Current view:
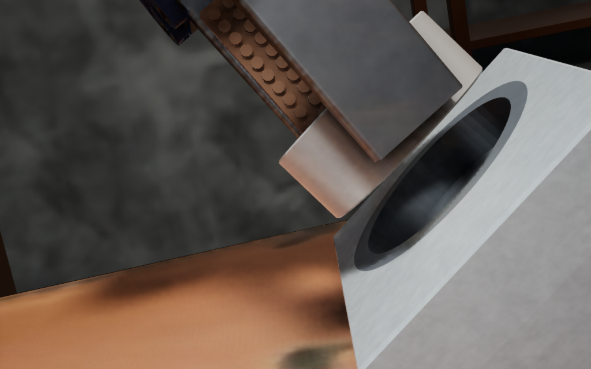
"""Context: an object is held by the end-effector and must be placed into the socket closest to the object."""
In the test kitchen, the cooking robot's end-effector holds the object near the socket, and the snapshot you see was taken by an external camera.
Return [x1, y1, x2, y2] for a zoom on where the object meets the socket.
[261, 20, 591, 350]
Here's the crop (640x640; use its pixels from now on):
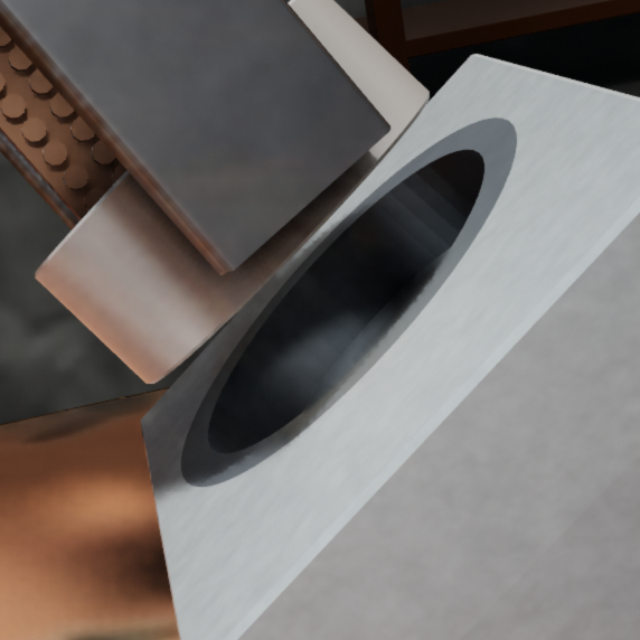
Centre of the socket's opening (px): [340, 299]
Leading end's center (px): [287, 240]
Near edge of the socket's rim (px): [382, 336]
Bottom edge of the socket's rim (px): [209, 445]
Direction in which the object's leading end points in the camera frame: [0.72, 0.69, 0.01]
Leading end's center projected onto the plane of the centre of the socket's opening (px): [357, 302]
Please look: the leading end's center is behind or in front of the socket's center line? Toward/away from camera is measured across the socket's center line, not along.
In front
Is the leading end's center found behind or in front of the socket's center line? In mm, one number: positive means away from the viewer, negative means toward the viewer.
-6.8
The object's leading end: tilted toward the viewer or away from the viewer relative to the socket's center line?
Toward
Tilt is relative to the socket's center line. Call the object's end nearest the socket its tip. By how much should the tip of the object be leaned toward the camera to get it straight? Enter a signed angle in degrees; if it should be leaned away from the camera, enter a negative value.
-8°
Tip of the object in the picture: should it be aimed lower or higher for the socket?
higher
